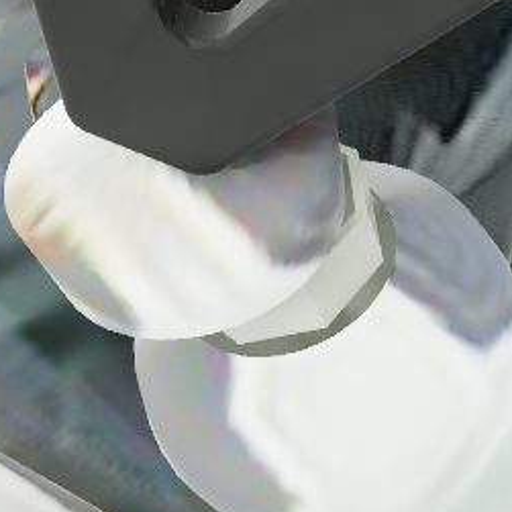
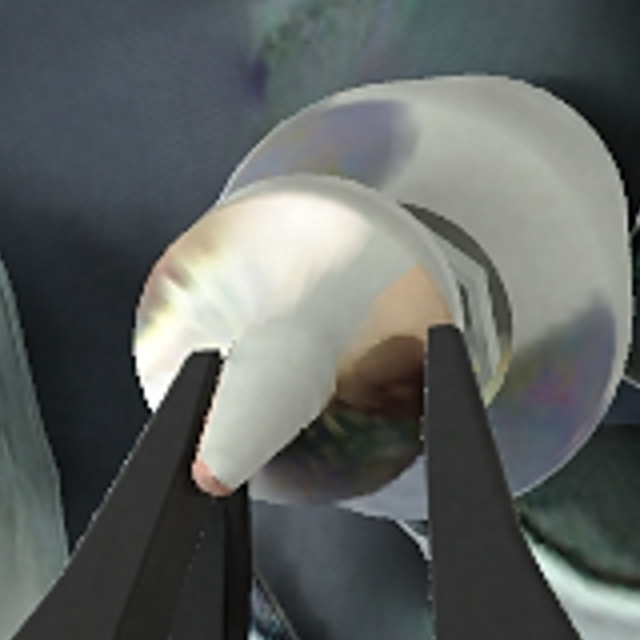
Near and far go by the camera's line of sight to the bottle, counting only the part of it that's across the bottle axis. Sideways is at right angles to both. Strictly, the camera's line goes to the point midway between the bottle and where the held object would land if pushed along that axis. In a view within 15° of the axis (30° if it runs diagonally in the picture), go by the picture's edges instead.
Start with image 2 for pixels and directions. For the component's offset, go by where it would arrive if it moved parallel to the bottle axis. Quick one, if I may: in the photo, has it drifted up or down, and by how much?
Up, 5 mm
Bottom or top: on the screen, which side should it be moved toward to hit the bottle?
bottom
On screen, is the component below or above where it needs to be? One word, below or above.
above
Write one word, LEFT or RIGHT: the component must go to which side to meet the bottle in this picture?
RIGHT
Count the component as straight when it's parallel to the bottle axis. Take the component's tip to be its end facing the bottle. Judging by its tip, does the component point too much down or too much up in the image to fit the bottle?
up
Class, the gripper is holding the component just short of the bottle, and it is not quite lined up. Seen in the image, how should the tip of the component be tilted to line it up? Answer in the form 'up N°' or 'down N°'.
down 9°
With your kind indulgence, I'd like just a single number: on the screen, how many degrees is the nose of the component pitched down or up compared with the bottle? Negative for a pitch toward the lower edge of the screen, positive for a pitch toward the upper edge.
+9°
